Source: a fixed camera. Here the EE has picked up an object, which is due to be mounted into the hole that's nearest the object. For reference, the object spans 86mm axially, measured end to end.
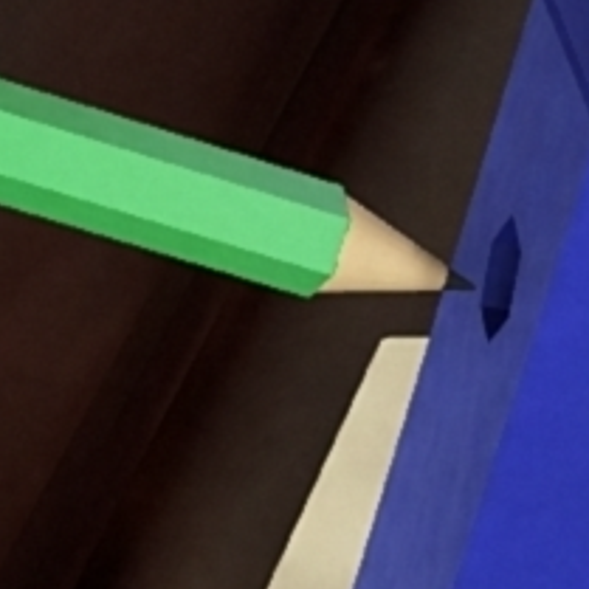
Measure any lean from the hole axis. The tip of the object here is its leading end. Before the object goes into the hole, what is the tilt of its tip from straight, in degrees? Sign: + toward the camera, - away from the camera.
-6°
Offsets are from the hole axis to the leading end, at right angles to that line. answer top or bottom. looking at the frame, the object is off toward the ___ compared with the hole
bottom
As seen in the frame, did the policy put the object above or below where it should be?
Below
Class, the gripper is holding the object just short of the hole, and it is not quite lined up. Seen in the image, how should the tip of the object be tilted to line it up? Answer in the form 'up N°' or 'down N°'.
up 7°
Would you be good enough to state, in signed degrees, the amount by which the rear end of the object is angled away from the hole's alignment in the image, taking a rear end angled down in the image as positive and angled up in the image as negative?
-7°
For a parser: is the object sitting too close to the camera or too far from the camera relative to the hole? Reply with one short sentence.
It is too far from the camera.
